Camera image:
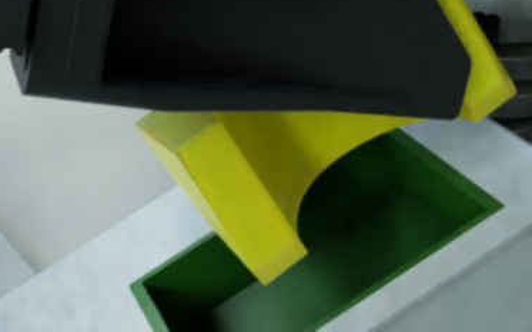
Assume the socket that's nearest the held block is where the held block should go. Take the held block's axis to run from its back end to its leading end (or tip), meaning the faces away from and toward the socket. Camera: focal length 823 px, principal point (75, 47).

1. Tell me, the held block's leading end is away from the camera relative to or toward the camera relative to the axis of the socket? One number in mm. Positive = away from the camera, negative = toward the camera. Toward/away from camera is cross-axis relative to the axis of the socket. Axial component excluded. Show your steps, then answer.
Leading end at (351, 165), socket at (301, 248)
Gap along the axis ≈ 8.9 mm
Pushed straight in, it lands at (363, 194)
Its miss has a component of 28.7 px away from the camera
Scale that way ≈ 3.61 px/mm
Offset = 28.7 / 3.61 = 8.0 mm
Answer: +8.0
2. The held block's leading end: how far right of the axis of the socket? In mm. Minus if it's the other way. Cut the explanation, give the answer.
+16.3
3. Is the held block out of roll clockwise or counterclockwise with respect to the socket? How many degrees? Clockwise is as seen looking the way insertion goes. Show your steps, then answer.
Across its leading end, its midline runs from (234, 255) to (466, 78)
Matched to the socket, that would run from (231, 252) to (469, 79)
So it's rolled about 2° counterclockwise
Answer: counterclockwise, 2 deg
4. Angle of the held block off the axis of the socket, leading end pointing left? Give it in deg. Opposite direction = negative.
-8
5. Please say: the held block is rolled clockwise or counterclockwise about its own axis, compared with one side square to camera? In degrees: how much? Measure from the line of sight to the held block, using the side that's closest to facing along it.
counterclockwise, 16 deg
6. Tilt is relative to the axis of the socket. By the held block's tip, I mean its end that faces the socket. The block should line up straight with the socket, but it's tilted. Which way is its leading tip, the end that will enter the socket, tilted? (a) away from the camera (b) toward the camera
b
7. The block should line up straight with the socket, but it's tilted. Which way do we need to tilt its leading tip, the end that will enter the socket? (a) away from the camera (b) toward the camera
a
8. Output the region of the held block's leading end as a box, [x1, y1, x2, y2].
[208, 65, 518, 287]
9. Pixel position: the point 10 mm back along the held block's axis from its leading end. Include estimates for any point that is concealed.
(328, 128)
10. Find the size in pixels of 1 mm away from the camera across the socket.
3.7
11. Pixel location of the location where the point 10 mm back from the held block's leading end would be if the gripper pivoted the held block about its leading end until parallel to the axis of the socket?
(337, 131)
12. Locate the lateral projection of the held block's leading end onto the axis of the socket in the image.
(287, 220)
